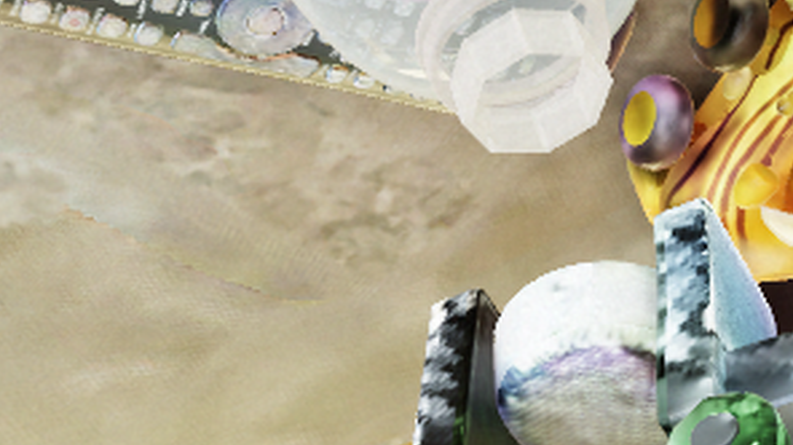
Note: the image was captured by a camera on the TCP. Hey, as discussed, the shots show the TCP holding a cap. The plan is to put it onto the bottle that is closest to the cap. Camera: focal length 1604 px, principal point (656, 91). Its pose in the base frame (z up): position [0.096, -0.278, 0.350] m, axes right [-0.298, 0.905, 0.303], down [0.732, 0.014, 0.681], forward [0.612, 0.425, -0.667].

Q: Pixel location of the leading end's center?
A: (604, 339)
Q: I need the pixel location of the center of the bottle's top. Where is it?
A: (537, 101)
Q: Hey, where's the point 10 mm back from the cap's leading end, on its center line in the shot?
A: (607, 401)
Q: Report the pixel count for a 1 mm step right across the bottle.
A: 7.3
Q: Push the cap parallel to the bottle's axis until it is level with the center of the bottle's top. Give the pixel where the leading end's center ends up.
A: (524, 117)
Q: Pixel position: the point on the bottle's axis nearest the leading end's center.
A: (619, 322)
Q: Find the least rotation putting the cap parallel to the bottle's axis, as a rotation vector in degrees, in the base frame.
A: [-16, 3, 0]
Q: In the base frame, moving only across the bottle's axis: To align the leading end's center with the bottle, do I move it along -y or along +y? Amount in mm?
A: 1.1 mm +y
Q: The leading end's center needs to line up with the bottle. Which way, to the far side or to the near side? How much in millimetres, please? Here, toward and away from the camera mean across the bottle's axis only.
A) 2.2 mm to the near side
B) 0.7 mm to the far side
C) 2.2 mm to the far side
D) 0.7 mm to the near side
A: A
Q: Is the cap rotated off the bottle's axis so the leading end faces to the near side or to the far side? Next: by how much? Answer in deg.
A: 10.4 deg to the far side
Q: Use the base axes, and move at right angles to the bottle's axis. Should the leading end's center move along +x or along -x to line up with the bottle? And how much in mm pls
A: 3.1 mm -x
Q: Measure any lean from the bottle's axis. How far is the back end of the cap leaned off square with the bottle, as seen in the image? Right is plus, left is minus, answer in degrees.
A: -12.2°
